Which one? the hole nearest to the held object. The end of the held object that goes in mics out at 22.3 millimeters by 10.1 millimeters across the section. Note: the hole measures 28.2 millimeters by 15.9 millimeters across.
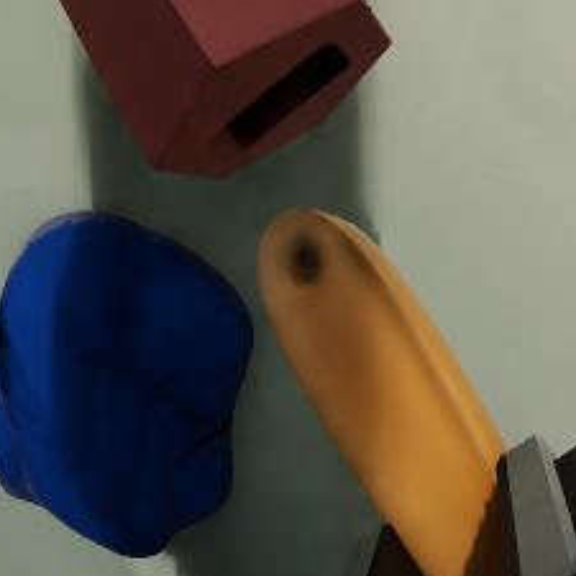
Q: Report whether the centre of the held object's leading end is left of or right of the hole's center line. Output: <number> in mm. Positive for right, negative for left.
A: -11.3

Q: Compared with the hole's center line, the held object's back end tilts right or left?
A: left

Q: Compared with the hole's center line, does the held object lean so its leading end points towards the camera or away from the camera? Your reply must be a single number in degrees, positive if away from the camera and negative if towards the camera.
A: 18

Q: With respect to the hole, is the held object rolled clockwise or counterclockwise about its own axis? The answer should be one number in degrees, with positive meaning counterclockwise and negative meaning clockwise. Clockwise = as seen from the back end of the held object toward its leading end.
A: 6
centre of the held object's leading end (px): (286, 221)
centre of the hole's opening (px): (281, 101)
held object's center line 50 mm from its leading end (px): (441, 477)
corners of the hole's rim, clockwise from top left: (203, 144), (329, 39), (353, 62), (242, 153)
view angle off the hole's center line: 68°
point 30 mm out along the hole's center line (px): (378, 236)

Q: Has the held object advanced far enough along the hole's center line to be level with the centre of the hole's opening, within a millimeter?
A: no
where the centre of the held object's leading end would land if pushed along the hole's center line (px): (231, 139)
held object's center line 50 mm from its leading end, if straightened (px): (454, 454)
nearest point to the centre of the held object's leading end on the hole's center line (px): (339, 182)
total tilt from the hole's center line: 18°
